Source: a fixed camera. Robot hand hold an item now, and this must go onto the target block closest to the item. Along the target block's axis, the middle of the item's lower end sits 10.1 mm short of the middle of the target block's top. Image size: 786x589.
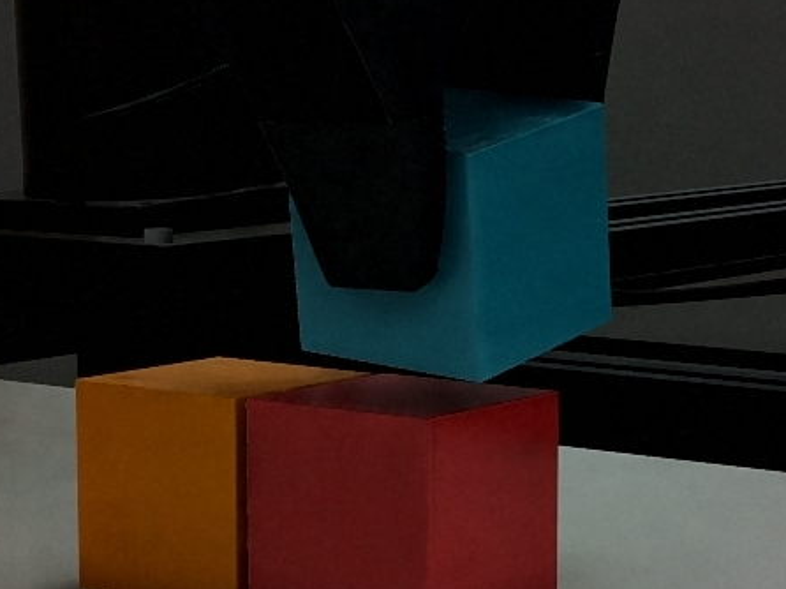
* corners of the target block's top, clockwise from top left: (243, 397), (383, 372), (562, 390), (427, 419)
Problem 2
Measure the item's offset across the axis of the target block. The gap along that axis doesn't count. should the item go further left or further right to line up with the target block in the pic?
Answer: further left
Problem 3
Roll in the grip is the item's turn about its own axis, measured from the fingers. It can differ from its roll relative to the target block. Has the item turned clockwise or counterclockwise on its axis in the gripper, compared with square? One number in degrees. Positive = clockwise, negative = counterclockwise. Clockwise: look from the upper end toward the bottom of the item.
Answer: 0
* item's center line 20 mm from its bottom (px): (450, 227)
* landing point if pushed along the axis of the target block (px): (457, 392)
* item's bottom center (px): (457, 336)
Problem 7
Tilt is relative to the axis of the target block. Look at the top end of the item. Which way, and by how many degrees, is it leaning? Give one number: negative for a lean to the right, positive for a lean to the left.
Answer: +3°
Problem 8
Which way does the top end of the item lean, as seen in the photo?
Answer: Left
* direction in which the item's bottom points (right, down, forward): [0.06, 0.95, 0.30]
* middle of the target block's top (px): (404, 394)
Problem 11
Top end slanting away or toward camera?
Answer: toward
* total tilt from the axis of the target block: 10 degrees
